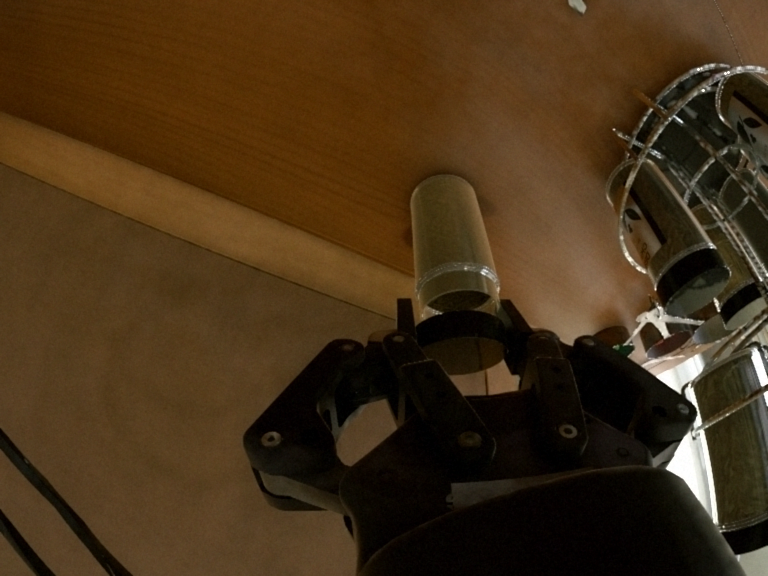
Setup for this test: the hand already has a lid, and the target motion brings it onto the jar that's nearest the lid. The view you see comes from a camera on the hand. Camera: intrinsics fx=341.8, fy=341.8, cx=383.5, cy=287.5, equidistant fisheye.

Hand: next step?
Tilt the lid's rear end 2 deg closer to the camera, pivoting on its leading end. Move the lid 0.25 cm right. Then guide it straight on.
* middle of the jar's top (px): (460, 313)
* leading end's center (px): (457, 334)
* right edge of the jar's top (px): (501, 307)
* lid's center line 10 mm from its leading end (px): (459, 354)
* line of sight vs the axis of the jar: 57 deg
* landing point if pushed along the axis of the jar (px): (455, 314)
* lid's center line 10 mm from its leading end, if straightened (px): (460, 353)
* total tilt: 2 deg
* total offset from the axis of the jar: 0.25 cm
